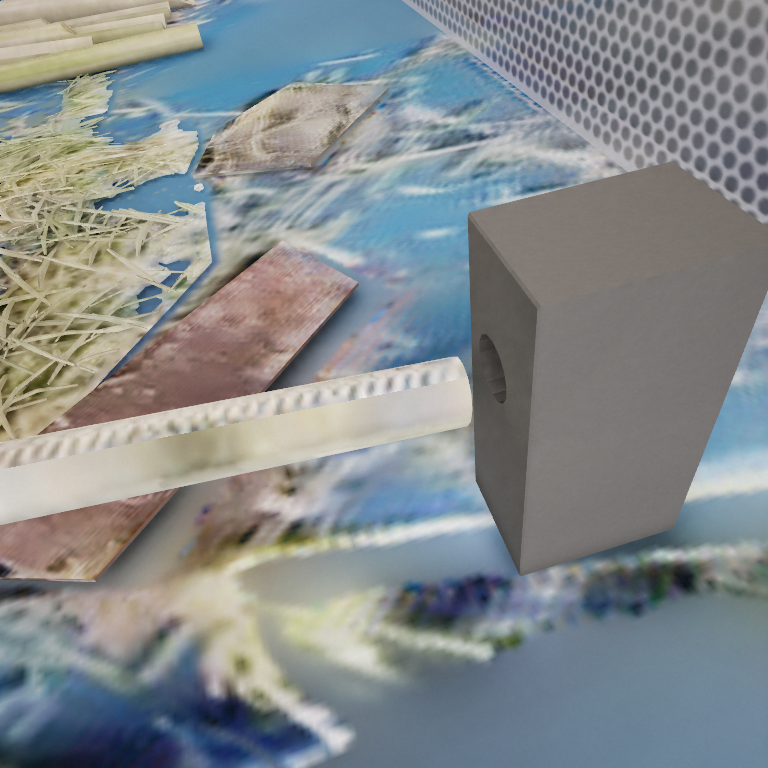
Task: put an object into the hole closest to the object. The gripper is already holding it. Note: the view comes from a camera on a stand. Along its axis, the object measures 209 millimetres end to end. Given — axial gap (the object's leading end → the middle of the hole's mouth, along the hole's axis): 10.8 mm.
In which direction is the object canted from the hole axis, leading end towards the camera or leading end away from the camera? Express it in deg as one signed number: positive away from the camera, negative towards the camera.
5
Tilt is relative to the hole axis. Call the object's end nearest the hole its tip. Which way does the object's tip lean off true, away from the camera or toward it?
Away
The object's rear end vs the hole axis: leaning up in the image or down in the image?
up
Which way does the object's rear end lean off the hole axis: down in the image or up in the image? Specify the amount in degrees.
up, 4 degrees
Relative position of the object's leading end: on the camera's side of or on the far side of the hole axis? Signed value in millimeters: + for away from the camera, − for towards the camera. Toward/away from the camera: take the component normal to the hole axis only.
-5
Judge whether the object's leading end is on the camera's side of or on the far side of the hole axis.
camera's side
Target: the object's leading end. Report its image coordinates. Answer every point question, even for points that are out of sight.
(461, 390)
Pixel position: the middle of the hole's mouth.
(492, 368)
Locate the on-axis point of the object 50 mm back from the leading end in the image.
(265, 429)
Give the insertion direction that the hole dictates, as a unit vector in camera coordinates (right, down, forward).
[0.96, -0.26, 0.10]
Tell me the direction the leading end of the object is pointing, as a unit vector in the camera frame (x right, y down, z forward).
[0.97, -0.19, 0.18]
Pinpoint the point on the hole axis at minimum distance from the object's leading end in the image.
(453, 379)
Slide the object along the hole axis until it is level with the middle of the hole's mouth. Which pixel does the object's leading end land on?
(501, 379)
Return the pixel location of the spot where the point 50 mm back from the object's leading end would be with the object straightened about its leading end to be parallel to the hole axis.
(270, 444)
